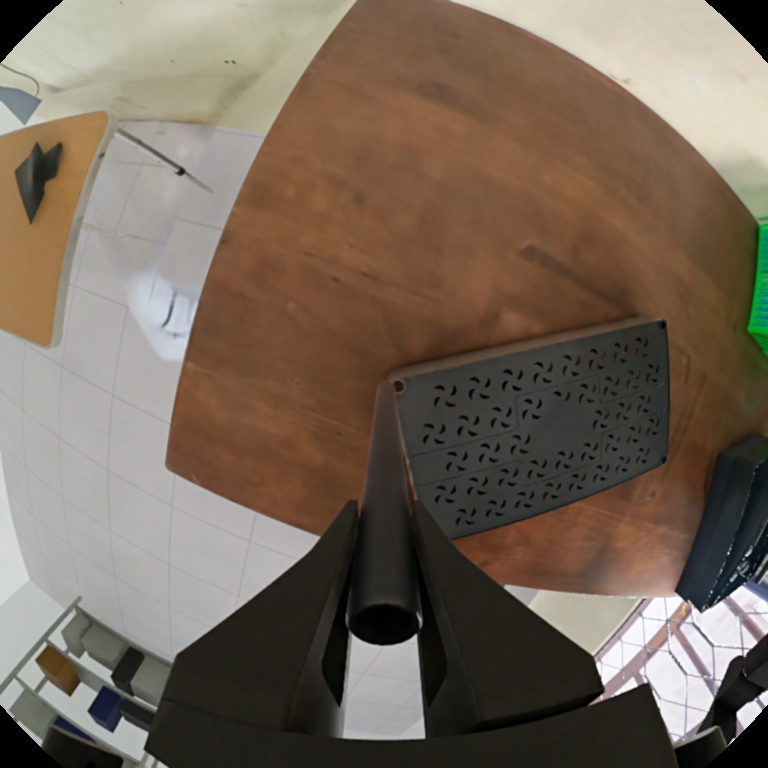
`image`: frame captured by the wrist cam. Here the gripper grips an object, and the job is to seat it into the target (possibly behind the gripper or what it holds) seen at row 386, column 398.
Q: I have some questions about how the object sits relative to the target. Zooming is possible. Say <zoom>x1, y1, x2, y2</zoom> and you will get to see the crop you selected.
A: <zoom>340, 320, 440, 420</zoom>
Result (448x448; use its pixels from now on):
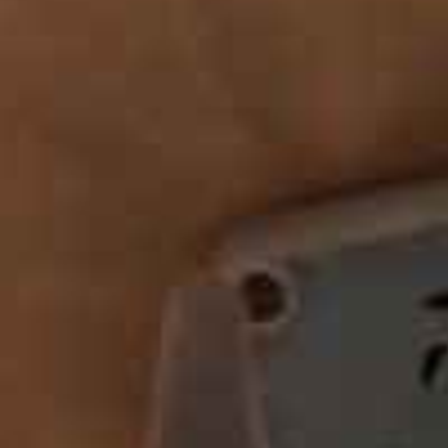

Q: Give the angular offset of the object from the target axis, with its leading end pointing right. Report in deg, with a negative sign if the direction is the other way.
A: 1

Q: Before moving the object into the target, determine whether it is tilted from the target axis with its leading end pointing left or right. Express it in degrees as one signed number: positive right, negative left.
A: 1

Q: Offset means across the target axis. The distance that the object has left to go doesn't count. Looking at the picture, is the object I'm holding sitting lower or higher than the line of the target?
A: higher

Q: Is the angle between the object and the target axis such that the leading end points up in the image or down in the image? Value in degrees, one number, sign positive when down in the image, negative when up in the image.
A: 1
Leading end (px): [205, 299]
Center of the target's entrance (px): [260, 298]
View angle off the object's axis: 10°
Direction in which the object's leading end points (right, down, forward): [0.01, -0.17, 0.99]
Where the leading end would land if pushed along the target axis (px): [202, 270]
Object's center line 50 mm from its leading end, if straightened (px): [212, 351]
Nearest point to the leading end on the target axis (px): [270, 330]
